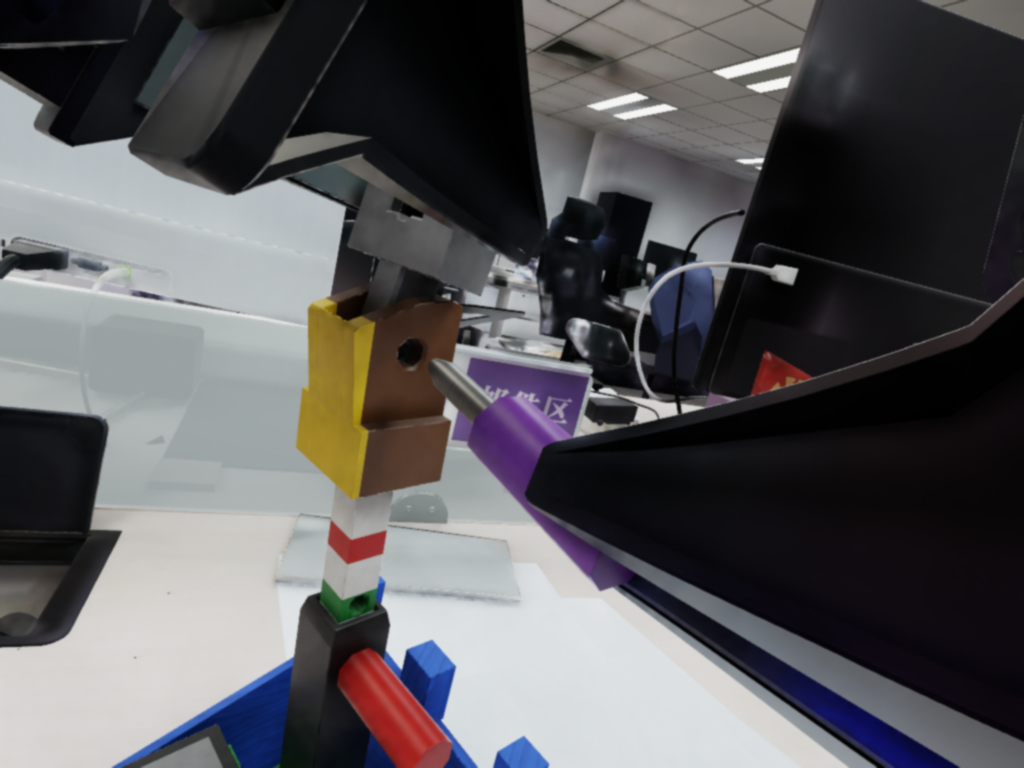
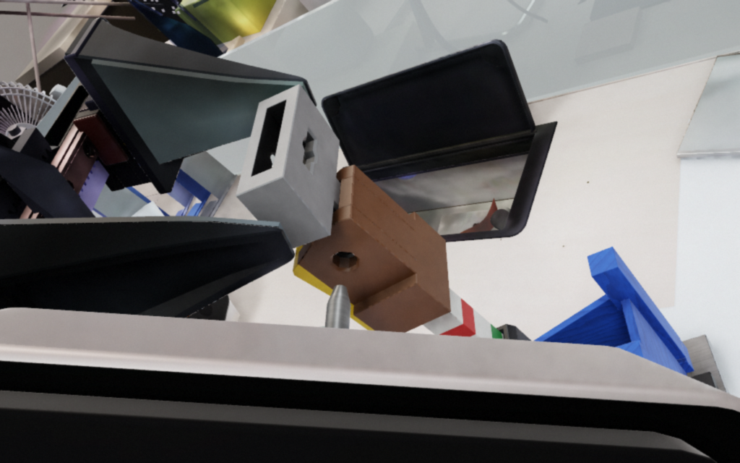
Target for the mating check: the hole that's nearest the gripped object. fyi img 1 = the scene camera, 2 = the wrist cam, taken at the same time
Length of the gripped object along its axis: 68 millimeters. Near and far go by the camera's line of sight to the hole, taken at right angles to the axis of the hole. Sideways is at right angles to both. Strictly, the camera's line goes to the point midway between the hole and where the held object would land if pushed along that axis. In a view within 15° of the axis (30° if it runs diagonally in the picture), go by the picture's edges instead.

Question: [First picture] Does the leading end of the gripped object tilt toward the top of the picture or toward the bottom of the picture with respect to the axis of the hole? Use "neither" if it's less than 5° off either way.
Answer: up
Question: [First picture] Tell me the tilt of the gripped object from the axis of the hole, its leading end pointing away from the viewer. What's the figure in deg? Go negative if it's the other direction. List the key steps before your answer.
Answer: If it were straight, the gripped object would be seen about 42° from end-on
It's seen about 38° from end-on
Its rear end leans 42 - 38 = 4° toward the viewer, so its leading end points away from the viewer
So: 4
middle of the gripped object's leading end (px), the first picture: (434, 364)
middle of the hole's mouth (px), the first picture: (412, 353)
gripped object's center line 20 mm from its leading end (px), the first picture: (476, 404)
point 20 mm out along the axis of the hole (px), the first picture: (461, 380)
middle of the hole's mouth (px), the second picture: (344, 261)
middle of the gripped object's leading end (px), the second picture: (340, 287)
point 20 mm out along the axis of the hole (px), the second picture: (340, 314)
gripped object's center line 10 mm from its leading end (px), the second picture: (337, 317)
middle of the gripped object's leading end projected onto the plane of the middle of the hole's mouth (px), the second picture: (342, 261)
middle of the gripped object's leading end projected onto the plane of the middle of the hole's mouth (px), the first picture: (410, 352)
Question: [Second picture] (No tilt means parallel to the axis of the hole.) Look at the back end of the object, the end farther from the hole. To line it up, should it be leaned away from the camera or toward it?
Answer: Toward it
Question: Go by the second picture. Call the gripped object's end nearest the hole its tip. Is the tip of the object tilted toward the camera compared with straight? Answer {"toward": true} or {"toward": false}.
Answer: {"toward": true}
